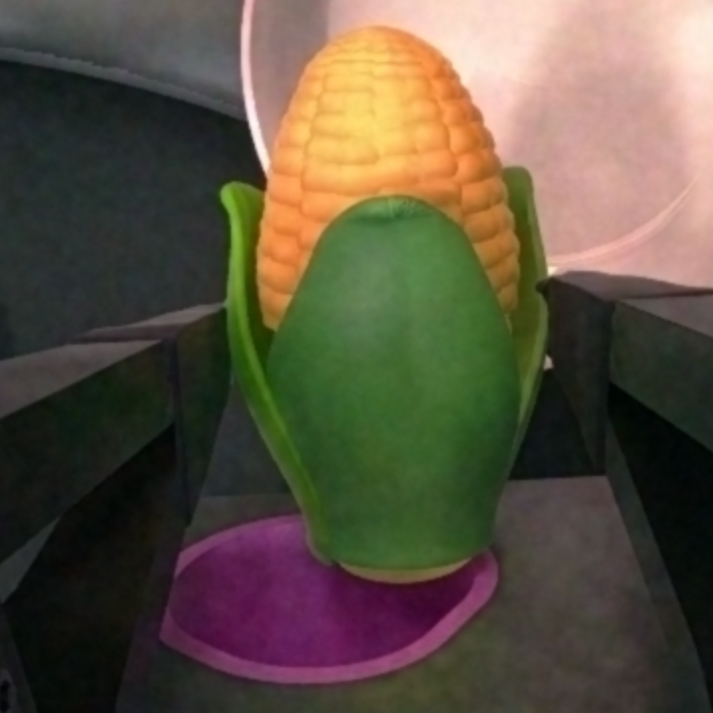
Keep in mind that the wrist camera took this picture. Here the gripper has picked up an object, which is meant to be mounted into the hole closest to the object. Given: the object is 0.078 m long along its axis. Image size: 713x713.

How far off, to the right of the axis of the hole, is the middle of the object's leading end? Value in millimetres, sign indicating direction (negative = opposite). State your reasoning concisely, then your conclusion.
Leading end at [405, 549], hole at [324, 579]
Gap along the axis ≈ 0.9 mm
Pushed straight in, it lands at [405, 554]
Its miss has a component of 82.8 px to the right
Scale that way ≈ 6.47 px/mm
Offset = 82.8 / 6.47 = 12.8 mm
So: +12.8
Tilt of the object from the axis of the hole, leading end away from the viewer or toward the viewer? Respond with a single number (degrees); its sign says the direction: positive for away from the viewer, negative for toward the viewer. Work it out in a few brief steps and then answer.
Leading end at [405, 549]
50 mm back along its center line: [389, 233]
If it were straight, that would be at [387, 233]
The difference has a component of 0.3 px toward the viewer
At about 1.27 px/mm, that's 0.3 / 1.27 = 0.2 mm
Its tail end leans asin(0.2 / 50) = 0° that way
So: 0
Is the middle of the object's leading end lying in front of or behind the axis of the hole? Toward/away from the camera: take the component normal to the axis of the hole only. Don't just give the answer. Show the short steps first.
Leading end at [405, 549], hole at [324, 579]
Gap along the axis ≈ 0.9 mm
Pushed straight in, it lands at [405, 554]
Its miss has a component of 19.2 px away from the viewer
Scale that way ≈ 3.1 px/mm
Offset = 19.2 / 3.1 = 6.2 mm
So: Behind
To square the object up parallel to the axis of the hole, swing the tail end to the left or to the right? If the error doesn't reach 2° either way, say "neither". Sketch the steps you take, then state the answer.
Leading end at [405, 549]
50 mm back along its center line: [389, 233]
If it were straight, that would be at [387, 233]
The difference has a component of 1.1 px to the right
At about 7.04 px/mm, that's 1.1 / 7.04 = 0.2 mm
Its tail end leans asin(0.2 / 50) = 0° that way
So: neither
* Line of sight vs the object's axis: 62°
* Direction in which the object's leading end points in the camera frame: [0.05, 0.94, 0.33]
